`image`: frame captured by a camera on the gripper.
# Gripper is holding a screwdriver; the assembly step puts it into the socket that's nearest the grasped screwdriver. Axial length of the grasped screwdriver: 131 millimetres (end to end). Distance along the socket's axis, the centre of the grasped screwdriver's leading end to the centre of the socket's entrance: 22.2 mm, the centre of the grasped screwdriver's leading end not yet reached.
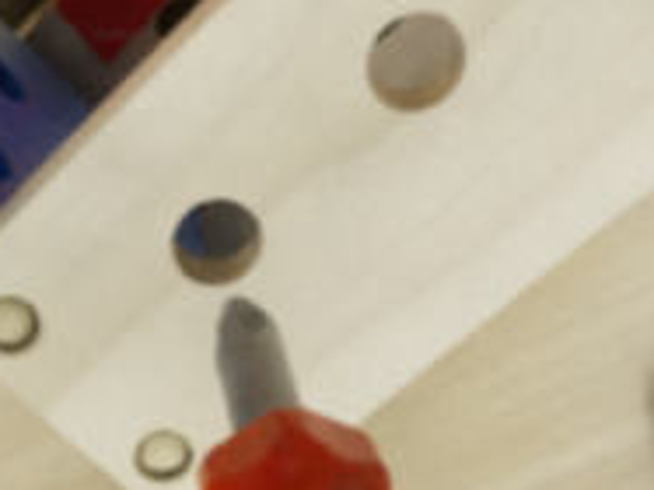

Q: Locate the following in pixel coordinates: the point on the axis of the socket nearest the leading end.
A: [225, 307]

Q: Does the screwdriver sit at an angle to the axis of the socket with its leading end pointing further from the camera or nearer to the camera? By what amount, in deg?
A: further, 1°

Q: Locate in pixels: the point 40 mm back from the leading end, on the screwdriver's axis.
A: [273, 441]

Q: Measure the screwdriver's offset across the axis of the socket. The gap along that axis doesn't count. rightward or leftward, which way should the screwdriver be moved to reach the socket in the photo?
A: leftward

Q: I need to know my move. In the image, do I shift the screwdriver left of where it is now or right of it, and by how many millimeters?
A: Left of it, 2 mm

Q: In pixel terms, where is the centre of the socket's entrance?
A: [217, 243]

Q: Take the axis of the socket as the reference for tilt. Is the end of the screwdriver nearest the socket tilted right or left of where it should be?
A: left

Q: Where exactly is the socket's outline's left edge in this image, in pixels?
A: [172, 251]

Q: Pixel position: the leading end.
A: [236, 307]

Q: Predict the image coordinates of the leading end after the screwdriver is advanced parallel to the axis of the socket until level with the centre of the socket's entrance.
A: [227, 243]
